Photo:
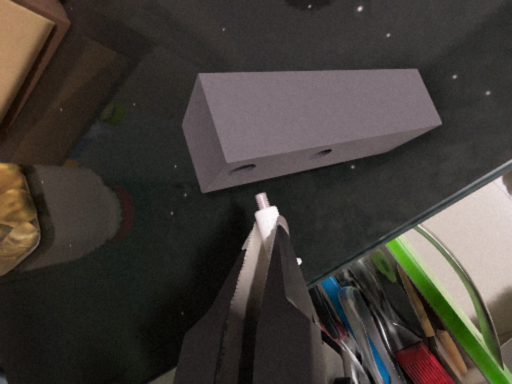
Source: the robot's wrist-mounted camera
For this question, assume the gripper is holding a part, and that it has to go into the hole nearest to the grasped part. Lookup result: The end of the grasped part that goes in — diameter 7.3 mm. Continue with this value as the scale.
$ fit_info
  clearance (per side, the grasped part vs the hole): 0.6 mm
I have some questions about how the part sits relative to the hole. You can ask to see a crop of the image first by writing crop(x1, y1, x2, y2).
crop(180, 130, 300, 250)
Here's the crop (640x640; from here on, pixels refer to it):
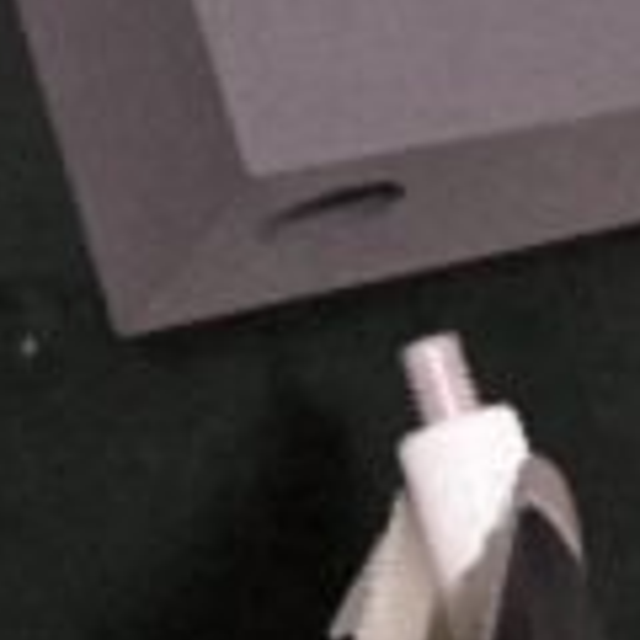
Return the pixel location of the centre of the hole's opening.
[329, 214]
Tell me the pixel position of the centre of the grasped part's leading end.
[426, 339]
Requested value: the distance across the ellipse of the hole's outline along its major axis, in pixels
158 px
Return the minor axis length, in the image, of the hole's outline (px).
39 px
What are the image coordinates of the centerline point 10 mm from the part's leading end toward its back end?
[480, 505]
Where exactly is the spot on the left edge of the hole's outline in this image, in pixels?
[254, 239]
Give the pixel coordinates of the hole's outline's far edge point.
[336, 231]
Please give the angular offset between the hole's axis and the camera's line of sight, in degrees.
76°
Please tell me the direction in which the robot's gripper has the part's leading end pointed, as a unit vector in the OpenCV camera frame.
[-0.31, -0.94, 0.14]
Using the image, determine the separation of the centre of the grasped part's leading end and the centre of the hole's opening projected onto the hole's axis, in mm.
7 mm
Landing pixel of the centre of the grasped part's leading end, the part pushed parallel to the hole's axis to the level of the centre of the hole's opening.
[389, 229]
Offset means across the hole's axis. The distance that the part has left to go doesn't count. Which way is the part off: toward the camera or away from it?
Away from the camera, 8 mm.
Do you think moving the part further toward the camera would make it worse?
No
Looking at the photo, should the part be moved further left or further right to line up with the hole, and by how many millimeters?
Further left, 3 mm
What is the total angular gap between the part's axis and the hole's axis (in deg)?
1°
